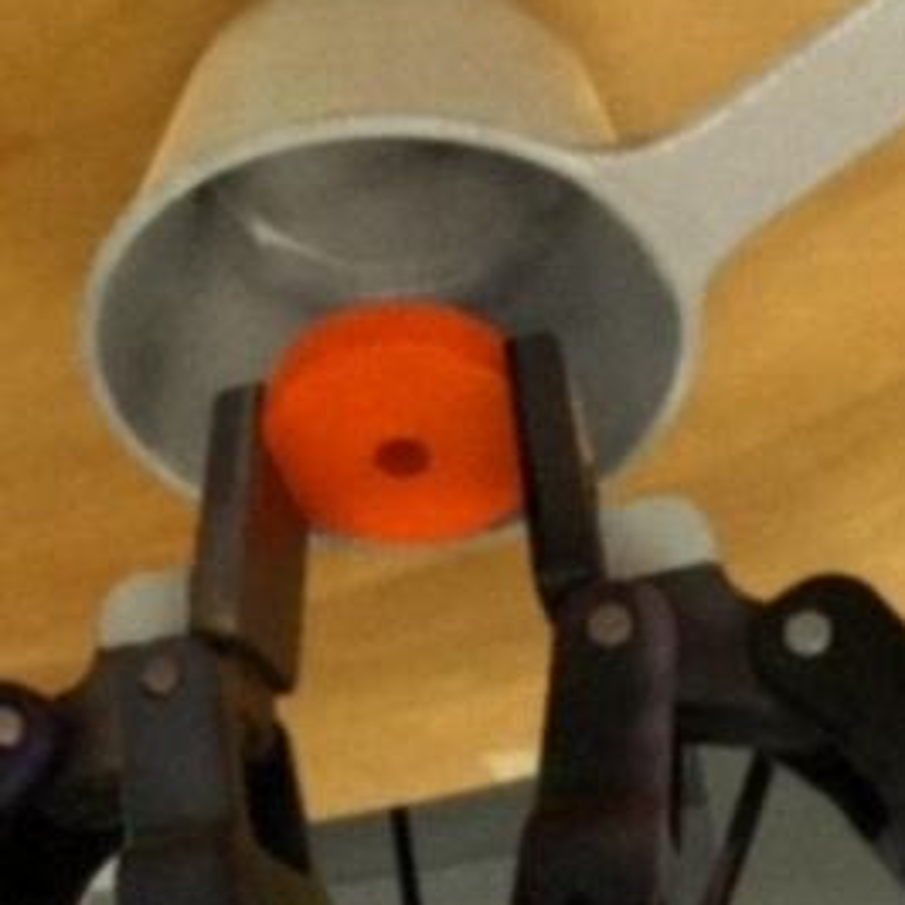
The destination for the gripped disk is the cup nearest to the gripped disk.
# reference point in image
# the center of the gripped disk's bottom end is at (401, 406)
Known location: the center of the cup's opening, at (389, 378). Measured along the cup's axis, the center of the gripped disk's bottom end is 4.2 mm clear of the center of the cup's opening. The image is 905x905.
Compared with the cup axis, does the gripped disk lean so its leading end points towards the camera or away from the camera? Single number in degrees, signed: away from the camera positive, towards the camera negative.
6
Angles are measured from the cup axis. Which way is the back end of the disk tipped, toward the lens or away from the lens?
Toward the lens
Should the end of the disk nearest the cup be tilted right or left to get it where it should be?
left
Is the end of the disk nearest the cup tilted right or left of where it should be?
right
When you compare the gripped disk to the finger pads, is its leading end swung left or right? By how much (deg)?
0 degrees
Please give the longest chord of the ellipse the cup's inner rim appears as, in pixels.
584
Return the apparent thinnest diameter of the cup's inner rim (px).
405
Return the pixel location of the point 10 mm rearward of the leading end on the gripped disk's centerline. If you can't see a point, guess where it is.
(400, 456)
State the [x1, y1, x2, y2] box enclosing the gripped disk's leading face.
[266, 299, 537, 496]
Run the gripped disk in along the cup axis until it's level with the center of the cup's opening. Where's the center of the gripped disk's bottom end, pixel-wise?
(401, 384)
